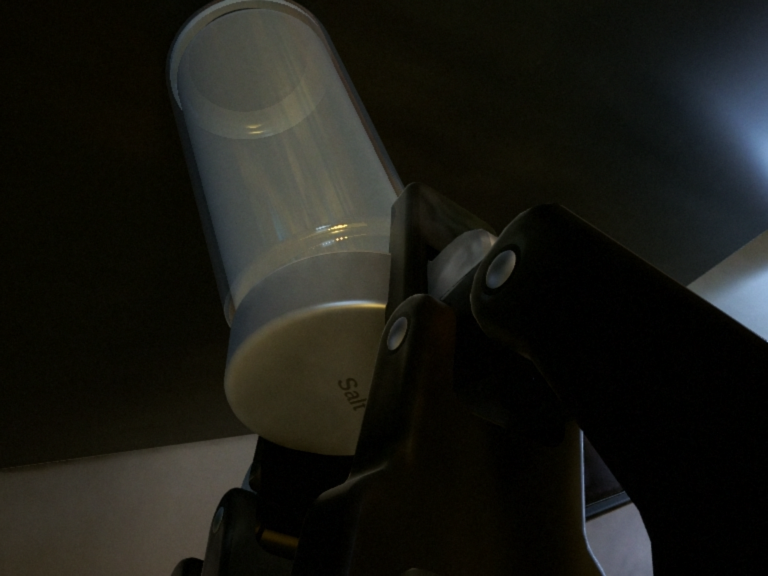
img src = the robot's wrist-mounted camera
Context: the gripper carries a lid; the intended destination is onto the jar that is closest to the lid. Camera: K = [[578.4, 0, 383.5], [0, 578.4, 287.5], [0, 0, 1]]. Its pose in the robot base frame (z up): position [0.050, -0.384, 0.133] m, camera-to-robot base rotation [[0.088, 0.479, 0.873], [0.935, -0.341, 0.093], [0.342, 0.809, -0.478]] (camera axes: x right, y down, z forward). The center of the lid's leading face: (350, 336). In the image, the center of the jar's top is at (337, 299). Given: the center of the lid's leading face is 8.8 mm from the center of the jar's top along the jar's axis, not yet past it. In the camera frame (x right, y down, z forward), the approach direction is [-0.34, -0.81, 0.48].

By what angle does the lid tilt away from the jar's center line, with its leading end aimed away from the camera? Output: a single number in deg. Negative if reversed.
17
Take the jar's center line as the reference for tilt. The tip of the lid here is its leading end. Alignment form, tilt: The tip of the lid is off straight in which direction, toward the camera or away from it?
The tip is off straight by 17° away from the camera.
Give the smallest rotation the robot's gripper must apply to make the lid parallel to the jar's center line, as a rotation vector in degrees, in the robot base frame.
[-13, 16, 0]
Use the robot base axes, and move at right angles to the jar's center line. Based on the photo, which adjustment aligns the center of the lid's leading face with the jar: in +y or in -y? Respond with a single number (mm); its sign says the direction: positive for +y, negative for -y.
0
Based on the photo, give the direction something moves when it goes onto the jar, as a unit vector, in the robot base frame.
[0.00, 0.00, -1.00]
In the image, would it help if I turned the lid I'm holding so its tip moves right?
No
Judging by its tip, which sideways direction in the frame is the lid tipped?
Right
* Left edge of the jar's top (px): (236, 336)
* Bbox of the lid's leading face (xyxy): [230, 247, 465, 403]
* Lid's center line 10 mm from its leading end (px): (353, 378)
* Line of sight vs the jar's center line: 61°
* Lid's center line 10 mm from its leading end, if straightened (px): (367, 382)
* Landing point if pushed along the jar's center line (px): (336, 298)
